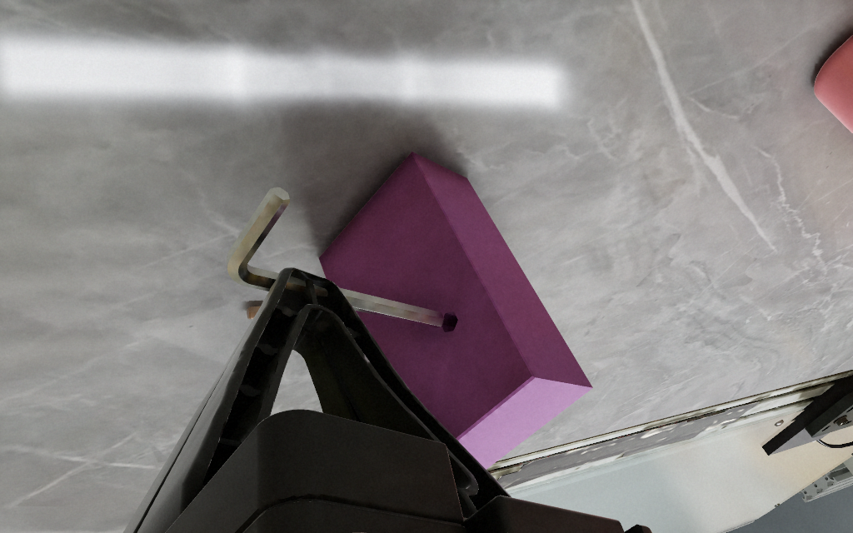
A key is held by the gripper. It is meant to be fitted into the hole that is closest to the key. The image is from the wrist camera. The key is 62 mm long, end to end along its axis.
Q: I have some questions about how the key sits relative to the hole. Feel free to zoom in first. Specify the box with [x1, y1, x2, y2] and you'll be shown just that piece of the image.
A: [340, 260, 470, 390]
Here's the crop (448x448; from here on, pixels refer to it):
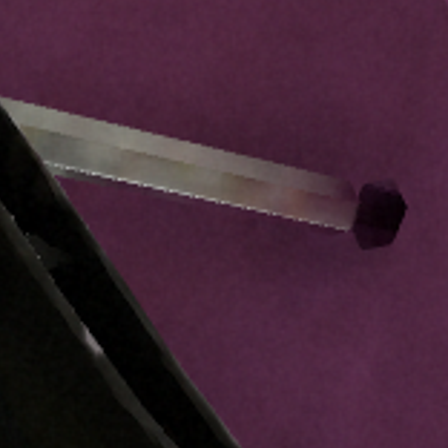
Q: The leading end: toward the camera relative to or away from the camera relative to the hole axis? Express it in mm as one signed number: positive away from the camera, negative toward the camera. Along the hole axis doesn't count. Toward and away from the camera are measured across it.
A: 0
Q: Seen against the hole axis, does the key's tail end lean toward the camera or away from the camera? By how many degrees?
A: Away, 5.2°
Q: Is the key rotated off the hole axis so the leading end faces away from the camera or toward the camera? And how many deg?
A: Toward, 5.2°
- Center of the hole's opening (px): (377, 214)
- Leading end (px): (344, 209)
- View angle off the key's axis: 48.6°
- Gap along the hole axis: 4 mm
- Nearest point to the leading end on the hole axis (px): (347, 206)
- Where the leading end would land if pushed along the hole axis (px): (374, 216)
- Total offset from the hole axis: 0 mm
